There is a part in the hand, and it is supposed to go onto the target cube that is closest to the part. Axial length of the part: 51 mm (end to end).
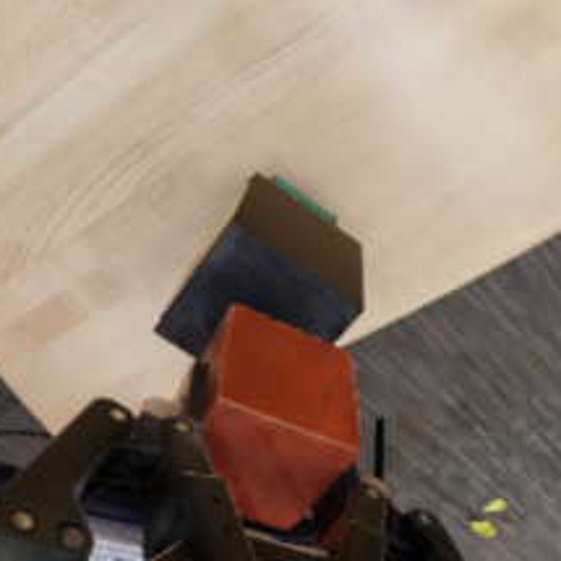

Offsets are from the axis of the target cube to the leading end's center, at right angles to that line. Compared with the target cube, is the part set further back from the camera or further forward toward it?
Further back
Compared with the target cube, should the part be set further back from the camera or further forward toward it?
Further forward
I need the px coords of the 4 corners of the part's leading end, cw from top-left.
(232, 300), (352, 351), (291, 433), (182, 391)
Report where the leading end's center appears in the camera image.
(264, 372)
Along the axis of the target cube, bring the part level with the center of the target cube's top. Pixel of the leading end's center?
(272, 338)
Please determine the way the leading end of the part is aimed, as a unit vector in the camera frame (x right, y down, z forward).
[0.03, -0.43, 0.90]
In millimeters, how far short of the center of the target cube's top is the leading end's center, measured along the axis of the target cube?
25 mm
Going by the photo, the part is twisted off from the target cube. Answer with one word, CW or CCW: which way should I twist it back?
CW
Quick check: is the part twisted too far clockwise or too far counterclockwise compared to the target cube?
counterclockwise
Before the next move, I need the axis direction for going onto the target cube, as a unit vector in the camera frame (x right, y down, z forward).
[0.11, -0.37, 0.92]
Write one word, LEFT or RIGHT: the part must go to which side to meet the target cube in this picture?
LEFT
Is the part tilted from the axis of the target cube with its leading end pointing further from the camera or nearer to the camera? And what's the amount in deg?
nearer, 3.0 degrees
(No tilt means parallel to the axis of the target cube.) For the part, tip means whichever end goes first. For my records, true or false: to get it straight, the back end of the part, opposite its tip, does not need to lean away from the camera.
True
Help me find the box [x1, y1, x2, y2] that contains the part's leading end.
[182, 300, 352, 433]
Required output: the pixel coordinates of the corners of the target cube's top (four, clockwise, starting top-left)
(230, 218), (366, 310), (274, 409), (151, 331)
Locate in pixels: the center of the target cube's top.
(254, 322)
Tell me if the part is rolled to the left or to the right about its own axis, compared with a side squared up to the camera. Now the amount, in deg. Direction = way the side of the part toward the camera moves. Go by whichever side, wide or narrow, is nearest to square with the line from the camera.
right, 23.1 degrees
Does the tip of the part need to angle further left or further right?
Further right
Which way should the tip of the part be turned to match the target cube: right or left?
Right
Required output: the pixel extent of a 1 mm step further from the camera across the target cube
2.0
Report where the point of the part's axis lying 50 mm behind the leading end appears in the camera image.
(258, 470)
